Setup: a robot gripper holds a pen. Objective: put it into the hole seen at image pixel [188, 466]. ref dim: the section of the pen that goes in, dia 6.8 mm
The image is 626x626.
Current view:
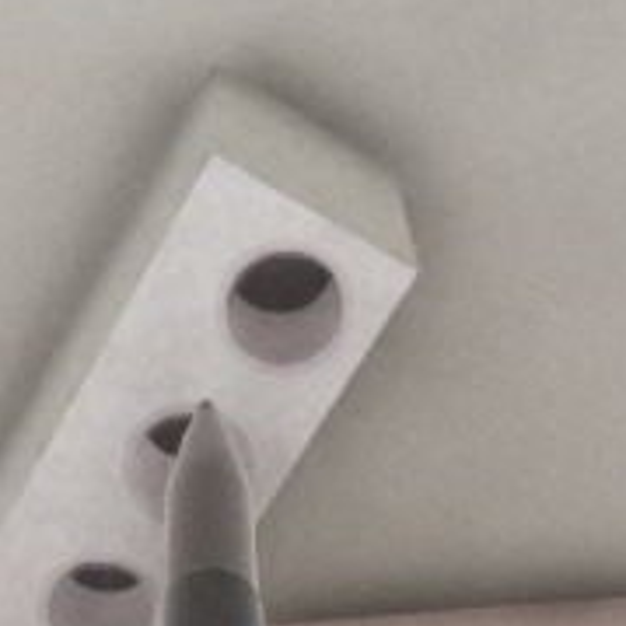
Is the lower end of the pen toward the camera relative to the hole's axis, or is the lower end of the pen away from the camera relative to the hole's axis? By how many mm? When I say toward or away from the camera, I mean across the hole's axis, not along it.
9.0 mm toward
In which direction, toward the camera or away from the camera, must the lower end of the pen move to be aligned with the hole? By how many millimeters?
9.0 mm away
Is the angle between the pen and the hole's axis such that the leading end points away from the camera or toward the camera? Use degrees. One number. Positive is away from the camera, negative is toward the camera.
-4
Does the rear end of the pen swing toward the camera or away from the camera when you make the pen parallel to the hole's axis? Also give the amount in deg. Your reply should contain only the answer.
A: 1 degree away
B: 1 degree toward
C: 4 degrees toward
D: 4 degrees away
C
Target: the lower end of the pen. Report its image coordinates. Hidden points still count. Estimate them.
(206, 401)
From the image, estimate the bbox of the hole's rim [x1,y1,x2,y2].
[132, 413, 243, 518]
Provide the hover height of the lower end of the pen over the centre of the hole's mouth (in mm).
4.5
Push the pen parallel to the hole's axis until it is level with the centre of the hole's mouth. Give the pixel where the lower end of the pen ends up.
(206, 385)
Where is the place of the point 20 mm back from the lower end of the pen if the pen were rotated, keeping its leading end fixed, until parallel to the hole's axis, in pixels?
(204, 479)
